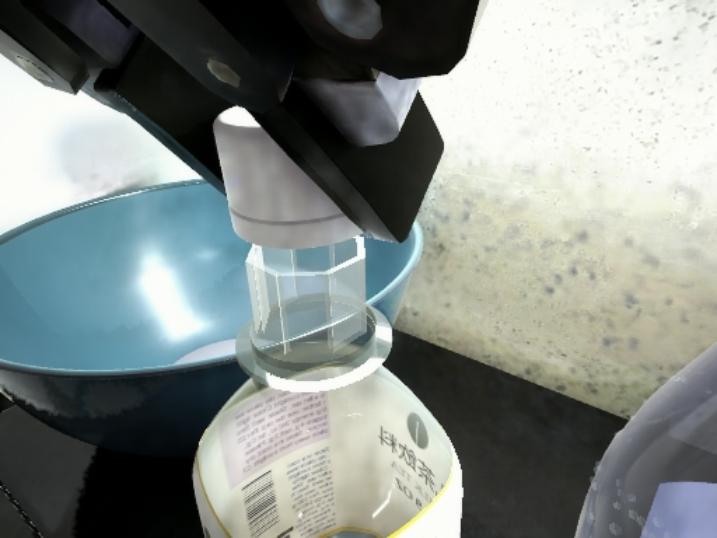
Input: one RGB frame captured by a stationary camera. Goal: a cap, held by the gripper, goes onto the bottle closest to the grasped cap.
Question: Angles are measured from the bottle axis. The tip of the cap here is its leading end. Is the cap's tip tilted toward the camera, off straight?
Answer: No.
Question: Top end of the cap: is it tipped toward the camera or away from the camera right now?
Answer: toward
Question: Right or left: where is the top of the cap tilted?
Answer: left
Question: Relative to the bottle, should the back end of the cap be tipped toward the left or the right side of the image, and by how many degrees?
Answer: Toward the right side, 4 degrees
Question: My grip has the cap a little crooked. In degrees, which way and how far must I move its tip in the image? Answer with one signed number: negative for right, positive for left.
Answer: 4°
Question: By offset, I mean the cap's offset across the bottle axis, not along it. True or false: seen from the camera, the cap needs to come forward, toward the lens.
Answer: True
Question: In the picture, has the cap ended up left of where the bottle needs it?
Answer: No
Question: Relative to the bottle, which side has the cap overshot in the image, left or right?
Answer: Right
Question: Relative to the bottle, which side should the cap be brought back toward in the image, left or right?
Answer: Left
